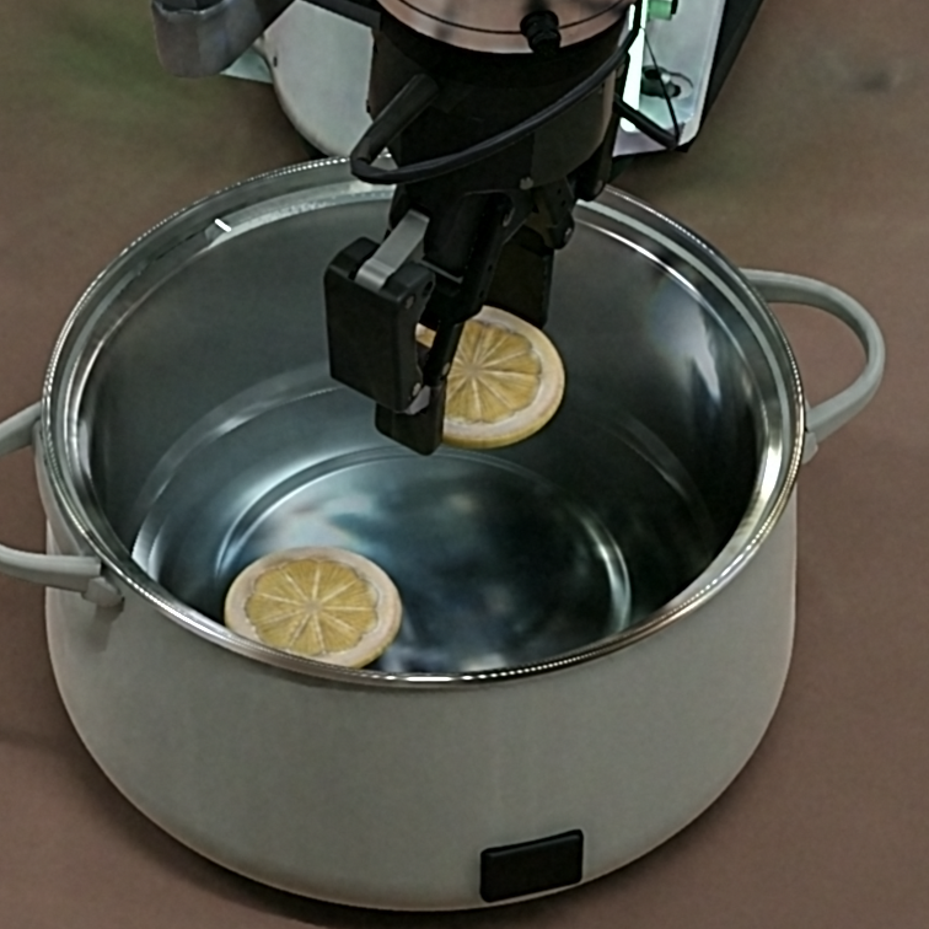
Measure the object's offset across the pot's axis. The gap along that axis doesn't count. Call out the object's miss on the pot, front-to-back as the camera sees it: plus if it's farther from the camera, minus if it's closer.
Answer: +18.5 mm
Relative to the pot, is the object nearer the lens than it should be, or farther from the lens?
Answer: Farther
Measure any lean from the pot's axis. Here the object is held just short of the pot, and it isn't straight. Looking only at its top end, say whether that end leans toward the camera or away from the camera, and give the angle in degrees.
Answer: Toward the camera, 4.2°
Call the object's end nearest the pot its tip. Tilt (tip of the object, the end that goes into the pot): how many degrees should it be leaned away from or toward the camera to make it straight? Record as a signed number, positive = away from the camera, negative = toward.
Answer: -4.2°
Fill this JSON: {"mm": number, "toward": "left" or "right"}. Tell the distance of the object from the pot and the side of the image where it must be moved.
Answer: {"mm": 15.1, "toward": "left"}
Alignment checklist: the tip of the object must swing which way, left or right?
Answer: right
